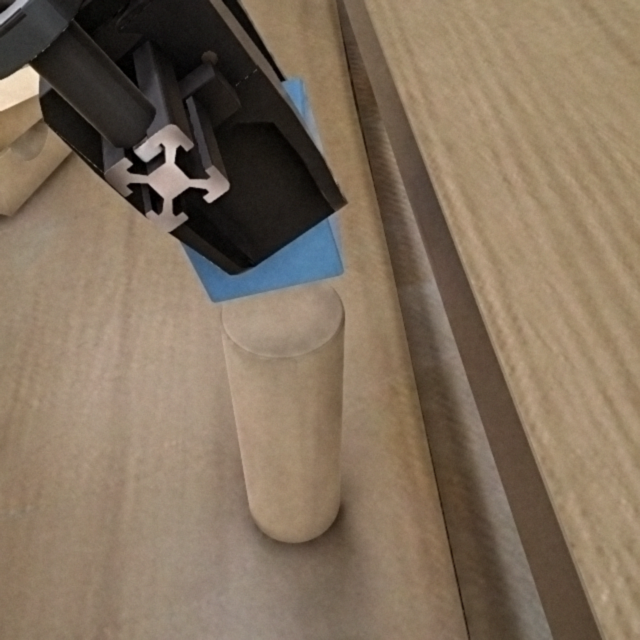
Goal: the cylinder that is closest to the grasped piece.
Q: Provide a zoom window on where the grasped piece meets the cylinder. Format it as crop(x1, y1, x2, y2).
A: crop(160, 170, 400, 410)
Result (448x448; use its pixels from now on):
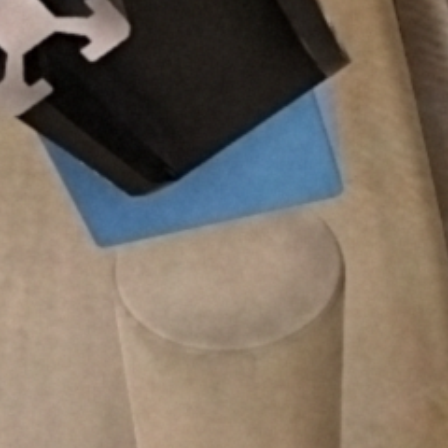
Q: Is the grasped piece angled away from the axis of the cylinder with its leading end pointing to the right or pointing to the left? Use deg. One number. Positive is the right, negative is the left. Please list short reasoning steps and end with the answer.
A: Leading end at (218, 143)
10 mm back along its center line: (192, 77)
If it were straight, that would be at (213, 74)
The difference has a component of 21.8 px to the left
At about 9.09 px/mm, that's 21.8 / 9.09 = 2.4 mm
Its tail end leans asin(2.4 / 10) = 14° that way, so its leading end points to the right
So: 14
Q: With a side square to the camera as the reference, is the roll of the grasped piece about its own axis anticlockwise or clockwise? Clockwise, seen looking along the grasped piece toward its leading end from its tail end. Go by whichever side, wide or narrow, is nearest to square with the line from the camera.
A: clockwise
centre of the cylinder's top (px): (227, 262)
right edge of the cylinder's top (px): (345, 255)
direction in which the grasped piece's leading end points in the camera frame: [0.25, 0.65, 0.72]
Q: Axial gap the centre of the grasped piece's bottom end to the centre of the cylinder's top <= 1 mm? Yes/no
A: no
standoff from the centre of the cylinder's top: 19.6 mm
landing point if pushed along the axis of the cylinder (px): (226, 260)
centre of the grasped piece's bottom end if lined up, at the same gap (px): (220, 145)
